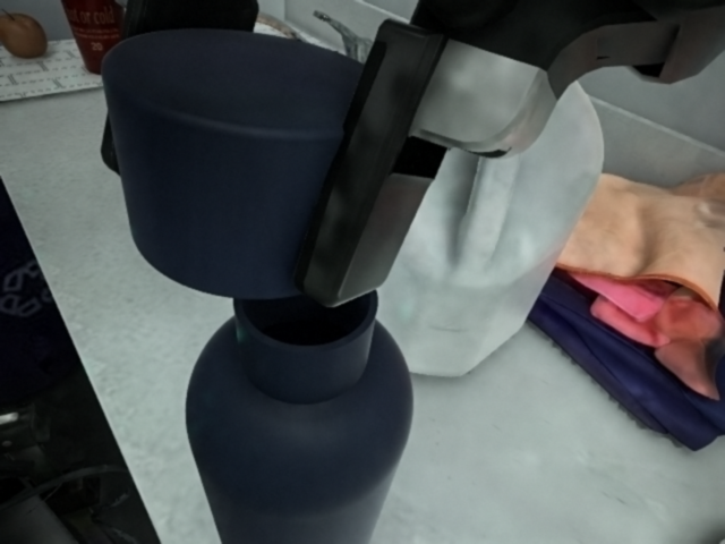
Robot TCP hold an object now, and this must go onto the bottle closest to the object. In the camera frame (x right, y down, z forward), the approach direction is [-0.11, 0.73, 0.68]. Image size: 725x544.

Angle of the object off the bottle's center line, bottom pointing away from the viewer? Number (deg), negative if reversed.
-2

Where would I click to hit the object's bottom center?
(256, 223)

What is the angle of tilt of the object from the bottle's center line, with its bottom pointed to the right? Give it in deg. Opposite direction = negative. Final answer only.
-4

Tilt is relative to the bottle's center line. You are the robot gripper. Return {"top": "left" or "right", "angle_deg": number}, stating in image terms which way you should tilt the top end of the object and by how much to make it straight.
{"top": "left", "angle_deg": 4}

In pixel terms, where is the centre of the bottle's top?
(307, 294)

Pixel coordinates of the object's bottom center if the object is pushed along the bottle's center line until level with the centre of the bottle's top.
(262, 325)

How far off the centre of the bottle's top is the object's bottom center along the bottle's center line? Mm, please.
30 mm

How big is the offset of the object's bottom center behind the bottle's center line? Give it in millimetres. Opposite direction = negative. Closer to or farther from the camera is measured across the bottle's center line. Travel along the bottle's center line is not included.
-10

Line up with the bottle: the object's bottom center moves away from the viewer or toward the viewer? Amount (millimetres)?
away, 10 mm

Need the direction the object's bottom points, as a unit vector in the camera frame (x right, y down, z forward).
[-0.18, 0.75, 0.64]
